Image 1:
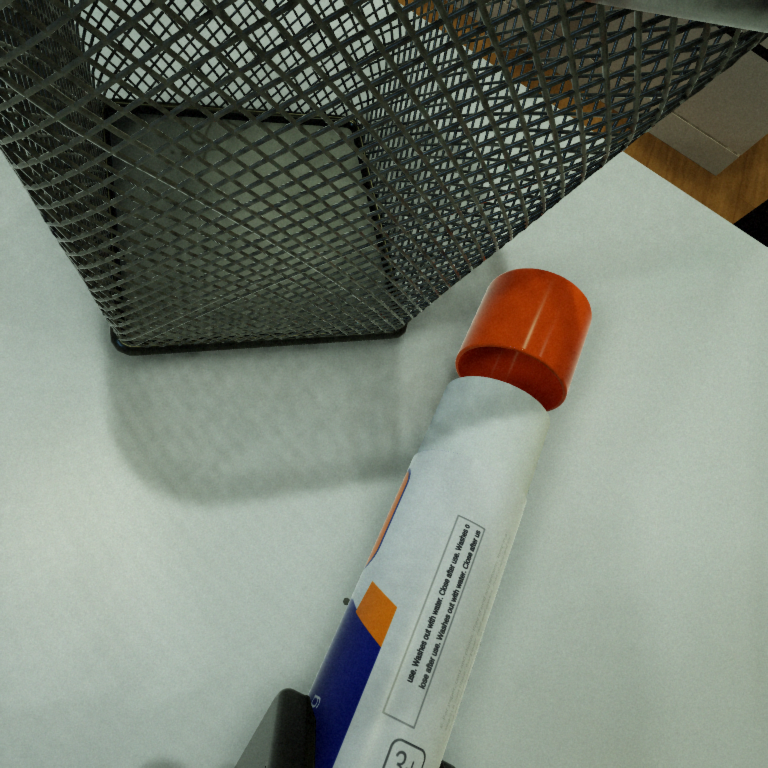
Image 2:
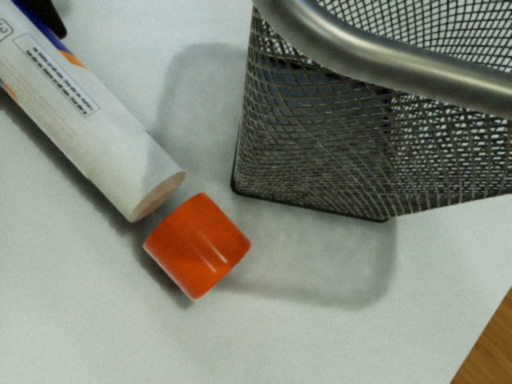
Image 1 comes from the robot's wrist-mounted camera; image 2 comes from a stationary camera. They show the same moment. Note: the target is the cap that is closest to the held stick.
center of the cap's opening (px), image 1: (508, 380)
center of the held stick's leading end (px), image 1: (495, 409)
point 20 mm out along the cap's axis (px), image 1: (480, 451)
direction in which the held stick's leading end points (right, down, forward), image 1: [0.40, -0.80, 0.45]
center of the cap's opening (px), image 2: (174, 219)
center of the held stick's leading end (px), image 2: (158, 197)
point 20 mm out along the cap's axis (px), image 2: (135, 177)
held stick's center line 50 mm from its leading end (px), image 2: (61, 94)
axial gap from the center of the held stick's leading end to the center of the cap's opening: 9.3 mm
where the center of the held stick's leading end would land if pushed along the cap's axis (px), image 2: (176, 216)
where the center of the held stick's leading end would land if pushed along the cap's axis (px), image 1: (508, 376)
